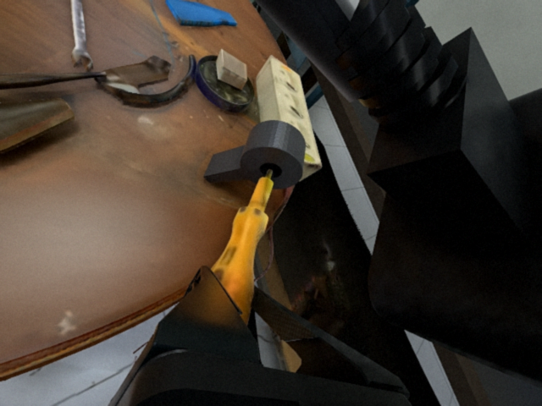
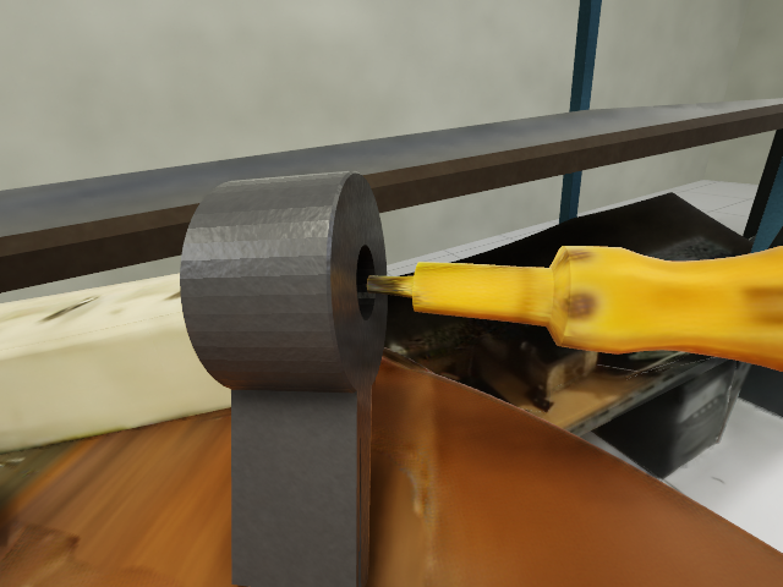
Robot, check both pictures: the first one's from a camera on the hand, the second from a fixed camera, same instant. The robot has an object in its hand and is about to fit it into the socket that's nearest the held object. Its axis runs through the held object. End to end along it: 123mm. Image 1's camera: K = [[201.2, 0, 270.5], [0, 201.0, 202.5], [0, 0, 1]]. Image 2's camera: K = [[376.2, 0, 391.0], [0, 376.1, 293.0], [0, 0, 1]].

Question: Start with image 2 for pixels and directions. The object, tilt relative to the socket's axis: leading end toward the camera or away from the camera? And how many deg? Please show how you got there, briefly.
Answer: If it were straight, the object would be seen about 76° from end-on
It's seen about 73° from end-on
Its rear end leans 76 - 73 = 3° toward the camera, so its leading end points away from the camera
So: away, 3°
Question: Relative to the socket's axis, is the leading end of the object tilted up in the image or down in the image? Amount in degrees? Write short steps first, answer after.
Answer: Leading end at [369, 284]
50 mm back along its center line: [612, 298]
If it were straight, that would be at [608, 277]
The difference has a component of 20.6 px down in the image
At about 5.0 px/mm, that's 20.6 / 5.0 = 4.1 mm
Its rear end leans asin(4.1 / 50) = 5° that way, so its leading end points up in the image
So: up, 5°
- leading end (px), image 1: [270, 171]
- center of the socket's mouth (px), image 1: [270, 170]
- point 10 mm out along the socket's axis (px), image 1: [268, 180]
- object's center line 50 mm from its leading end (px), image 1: [249, 228]
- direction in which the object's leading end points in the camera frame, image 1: [0.27, -0.82, 0.51]
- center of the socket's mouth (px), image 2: [366, 283]
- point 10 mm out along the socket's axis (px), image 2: [410, 282]
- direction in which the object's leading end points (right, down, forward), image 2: [-0.97, -0.06, 0.24]
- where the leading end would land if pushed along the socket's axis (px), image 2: [366, 284]
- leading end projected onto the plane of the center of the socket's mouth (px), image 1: [270, 170]
